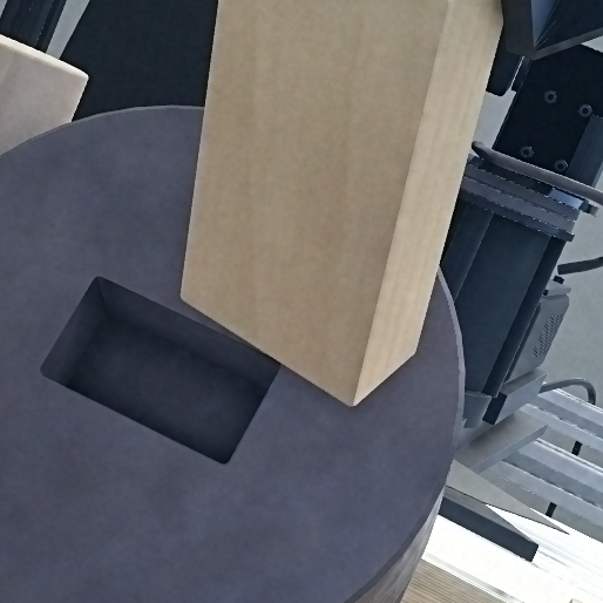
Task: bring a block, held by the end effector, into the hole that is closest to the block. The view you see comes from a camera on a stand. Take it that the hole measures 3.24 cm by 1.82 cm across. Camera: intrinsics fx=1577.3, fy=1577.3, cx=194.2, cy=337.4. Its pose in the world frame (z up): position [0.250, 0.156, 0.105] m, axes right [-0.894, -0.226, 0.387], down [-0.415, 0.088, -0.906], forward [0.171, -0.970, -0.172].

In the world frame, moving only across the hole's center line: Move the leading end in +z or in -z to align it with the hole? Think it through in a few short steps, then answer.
Move right ≈ -20.1 mm, along [-0.83, -0.22, 0.51]
Move away from the camera ≈ 6.0 mm, along [0.55, -0.42, 0.72]
z: -20.1 × 0.51 + 6.0 × 0.72 = -5.9 mm
Final answer: -z
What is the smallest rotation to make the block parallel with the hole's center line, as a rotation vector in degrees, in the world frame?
[-27, 0, 3]
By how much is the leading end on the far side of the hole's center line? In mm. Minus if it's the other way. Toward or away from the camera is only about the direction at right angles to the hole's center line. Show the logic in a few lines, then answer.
Leading end at (296, 327), hole at (159, 367)
Gap along the axis ≈ 23.6 mm
Pushed straight in, it lands at (297, 387)
Its miss has a component of 37.6 px toward the camera
Scale that way ≈ 6.26 px/mm
Offset = 37.6 / 6.26 = 6.0 mm
Final answer: -6.0
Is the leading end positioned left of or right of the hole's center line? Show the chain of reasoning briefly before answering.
Leading end at (296, 327), hole at (159, 367)
Gap along the axis ≈ 23.6 mm
Pushed straight in, it lands at (297, 387)
Its miss has a component of 134.1 px right
Scale that way ≈ 6.68 px/mm
Offset = 134.1 / 6.68 = 20.1 mm
Final answer: Right
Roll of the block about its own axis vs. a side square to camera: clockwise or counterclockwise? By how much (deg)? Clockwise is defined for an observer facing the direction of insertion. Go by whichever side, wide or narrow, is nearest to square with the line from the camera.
Clockwise, 29°
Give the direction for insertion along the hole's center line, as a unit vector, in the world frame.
[-0.06, -0.88, -0.47]
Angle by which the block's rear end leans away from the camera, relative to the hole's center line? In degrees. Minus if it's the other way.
24
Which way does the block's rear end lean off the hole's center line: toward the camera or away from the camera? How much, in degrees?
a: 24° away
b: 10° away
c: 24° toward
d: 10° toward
a
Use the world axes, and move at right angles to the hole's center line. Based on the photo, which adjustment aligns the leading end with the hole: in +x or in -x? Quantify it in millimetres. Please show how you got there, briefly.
Move right ≈ -20.1 mm, along [-0.83, -0.22, 0.51]
Move away from the camera ≈ 6.0 mm, along [0.55, -0.42, 0.72]
x: -20.1 × -0.83 + 6.0 × 0.55 = 20.0 mm
Final answer: +x, 20.0 mm
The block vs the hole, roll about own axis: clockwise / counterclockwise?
Clockwise
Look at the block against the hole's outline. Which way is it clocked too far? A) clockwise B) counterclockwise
A
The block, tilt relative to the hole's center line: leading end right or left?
Left
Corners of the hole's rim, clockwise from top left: (96, 274), (283, 362), (226, 466), (37, 372)
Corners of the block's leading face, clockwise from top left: (177, 301), (245, 251), (417, 354), (352, 411)
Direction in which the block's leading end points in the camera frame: [-0.11, 0.73, 0.67]
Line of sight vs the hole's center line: 21°
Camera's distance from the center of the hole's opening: 23.7 cm
